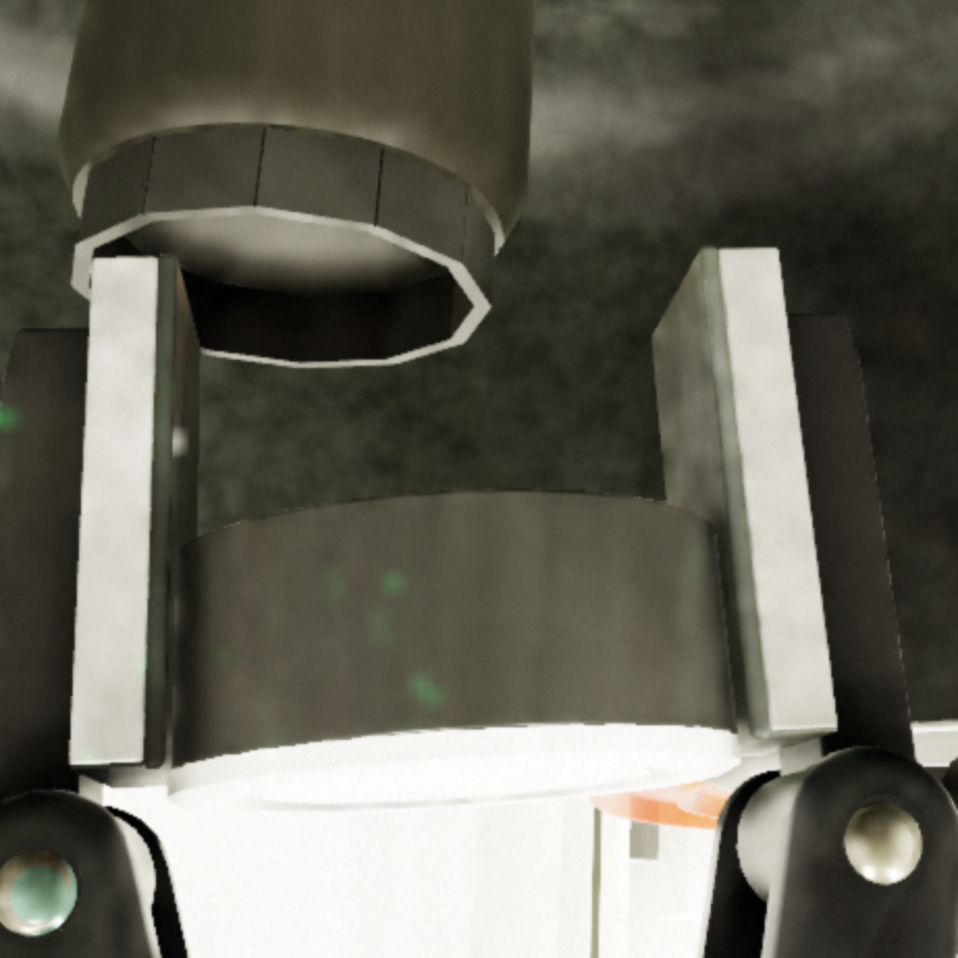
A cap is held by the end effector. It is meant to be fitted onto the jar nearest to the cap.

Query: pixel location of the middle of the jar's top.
(281, 296)
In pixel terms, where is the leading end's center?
(446, 554)
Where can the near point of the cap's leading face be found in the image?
(470, 488)
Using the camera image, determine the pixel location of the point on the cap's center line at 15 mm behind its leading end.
(455, 761)
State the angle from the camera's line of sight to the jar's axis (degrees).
68.3 degrees
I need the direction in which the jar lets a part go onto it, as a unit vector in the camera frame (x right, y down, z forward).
[0.04, -0.90, 0.43]
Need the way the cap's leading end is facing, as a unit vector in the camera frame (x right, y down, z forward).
[-0.07, -0.92, 0.40]
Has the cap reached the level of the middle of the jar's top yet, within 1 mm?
no
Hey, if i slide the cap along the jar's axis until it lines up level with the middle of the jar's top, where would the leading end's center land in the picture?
(463, 280)
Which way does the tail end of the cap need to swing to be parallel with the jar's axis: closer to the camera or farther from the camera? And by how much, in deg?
closer, 1.3 degrees
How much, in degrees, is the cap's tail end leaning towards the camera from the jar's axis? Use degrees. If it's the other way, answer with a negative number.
-1.3
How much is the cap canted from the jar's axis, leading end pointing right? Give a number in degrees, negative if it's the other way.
-6.5
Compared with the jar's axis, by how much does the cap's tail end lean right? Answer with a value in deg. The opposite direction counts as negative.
6.5
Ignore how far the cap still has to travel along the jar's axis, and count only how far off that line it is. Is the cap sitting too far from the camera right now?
No
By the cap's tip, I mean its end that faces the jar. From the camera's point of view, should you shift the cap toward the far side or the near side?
The far side
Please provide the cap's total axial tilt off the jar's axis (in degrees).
6.6 degrees
